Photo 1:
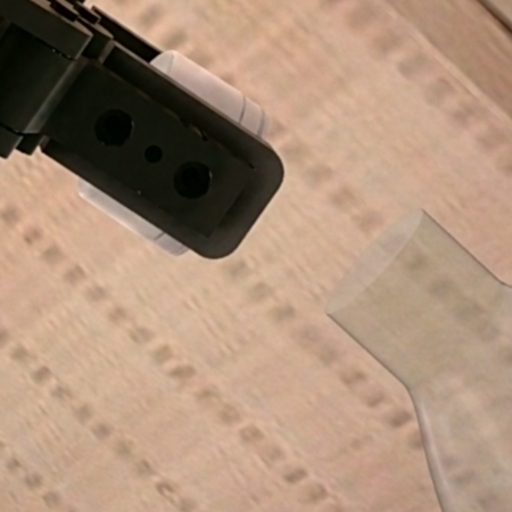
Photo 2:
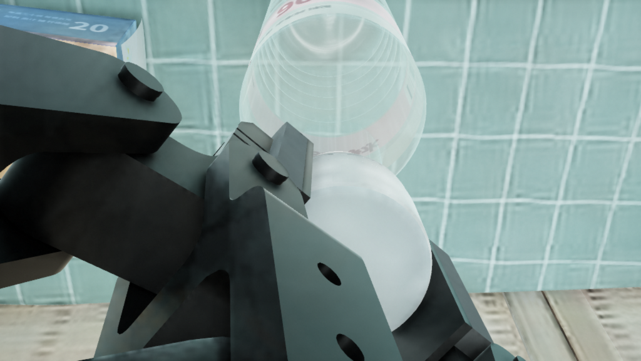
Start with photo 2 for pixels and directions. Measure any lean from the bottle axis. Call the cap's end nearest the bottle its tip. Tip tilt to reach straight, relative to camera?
10.7° toward the camera.
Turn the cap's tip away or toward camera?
toward
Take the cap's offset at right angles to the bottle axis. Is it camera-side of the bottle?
Yes.
